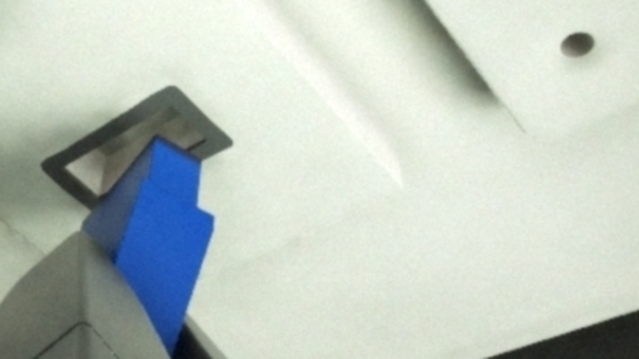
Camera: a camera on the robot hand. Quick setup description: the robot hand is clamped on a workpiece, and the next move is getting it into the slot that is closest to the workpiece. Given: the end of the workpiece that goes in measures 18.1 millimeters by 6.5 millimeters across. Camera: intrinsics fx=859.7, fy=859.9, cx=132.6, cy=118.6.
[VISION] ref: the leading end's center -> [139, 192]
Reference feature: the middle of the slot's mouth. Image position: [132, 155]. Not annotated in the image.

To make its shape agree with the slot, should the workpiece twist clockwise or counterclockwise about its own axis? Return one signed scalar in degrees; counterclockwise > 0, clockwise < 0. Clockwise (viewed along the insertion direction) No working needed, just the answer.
-18
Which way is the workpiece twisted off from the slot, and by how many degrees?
Counterclockwise, 18°
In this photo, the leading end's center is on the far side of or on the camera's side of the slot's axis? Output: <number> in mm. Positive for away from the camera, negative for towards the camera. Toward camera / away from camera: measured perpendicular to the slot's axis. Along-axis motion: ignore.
-1
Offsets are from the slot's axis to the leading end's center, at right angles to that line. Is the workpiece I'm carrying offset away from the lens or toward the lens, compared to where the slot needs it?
It's offset toward the lens.
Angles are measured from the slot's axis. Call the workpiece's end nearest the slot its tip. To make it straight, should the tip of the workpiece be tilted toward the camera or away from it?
The tip should be tilted 4° toward the camera.
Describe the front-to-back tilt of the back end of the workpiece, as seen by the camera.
Leaning toward the camera
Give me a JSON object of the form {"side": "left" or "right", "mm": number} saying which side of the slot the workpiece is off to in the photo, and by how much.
{"side": "right", "mm": 2}
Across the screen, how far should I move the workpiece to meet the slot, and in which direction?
2 mm to the left
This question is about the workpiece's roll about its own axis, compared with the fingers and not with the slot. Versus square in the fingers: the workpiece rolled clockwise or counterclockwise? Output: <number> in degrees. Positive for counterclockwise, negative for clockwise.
13
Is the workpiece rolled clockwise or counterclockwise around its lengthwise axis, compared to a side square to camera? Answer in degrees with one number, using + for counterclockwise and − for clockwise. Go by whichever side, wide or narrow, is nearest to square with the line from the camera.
-24
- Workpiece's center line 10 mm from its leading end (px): [129, 250]
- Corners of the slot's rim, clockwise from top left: [60, 168], [171, 104], [208, 141], [97, 200]
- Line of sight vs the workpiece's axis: 42°
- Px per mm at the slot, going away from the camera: 5.6
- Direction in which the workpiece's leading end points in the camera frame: [0.13, -0.60, 0.79]
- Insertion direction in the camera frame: [0.12, -0.65, 0.75]
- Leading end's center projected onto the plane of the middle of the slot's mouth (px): [145, 153]
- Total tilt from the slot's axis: 4°
